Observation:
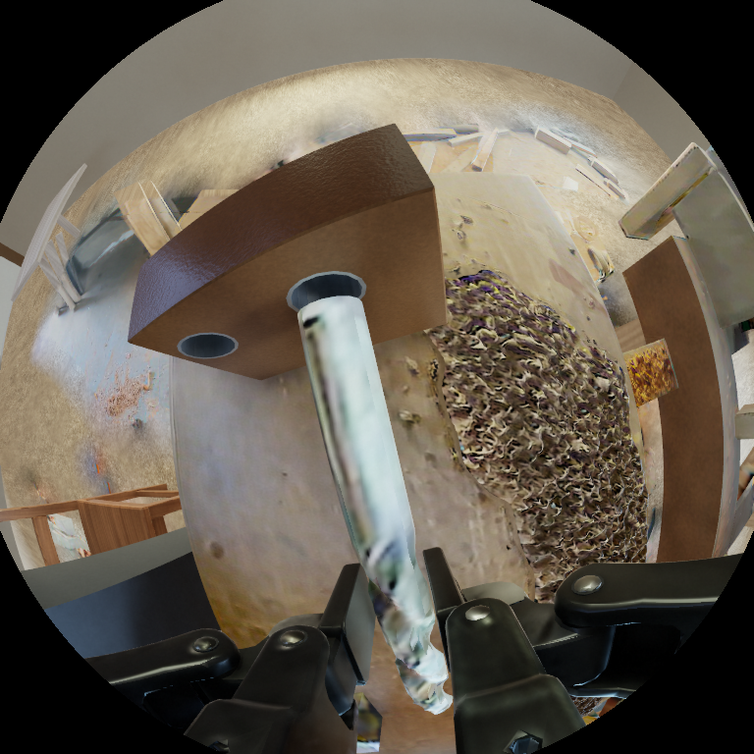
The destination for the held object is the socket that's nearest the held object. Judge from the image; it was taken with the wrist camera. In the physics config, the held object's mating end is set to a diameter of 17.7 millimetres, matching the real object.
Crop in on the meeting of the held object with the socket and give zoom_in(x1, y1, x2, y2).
zoom_in(180, 200, 510, 530)
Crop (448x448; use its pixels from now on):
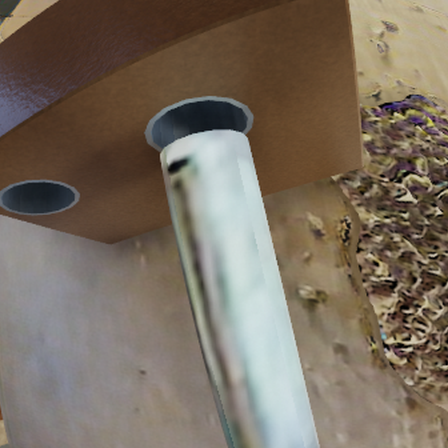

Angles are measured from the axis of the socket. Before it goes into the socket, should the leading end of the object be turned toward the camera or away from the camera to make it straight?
away

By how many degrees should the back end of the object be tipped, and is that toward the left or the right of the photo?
2°, toward the left.

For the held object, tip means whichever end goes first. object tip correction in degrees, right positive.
2

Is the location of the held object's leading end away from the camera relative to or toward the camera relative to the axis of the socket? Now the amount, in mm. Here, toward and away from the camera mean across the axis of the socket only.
Toward, 0.3 mm
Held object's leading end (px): x=203, y=148
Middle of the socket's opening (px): x=199, y=129
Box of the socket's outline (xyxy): [150, 100, 247, 153]
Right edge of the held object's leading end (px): x=247, y=140
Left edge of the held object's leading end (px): x=160, y=158
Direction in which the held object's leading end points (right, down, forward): [-0.23, -0.97, 0.08]
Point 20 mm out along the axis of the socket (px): x=215, y=220

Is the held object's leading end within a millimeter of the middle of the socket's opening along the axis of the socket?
No
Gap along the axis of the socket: 4.9 mm
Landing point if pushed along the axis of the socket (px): x=200, y=128
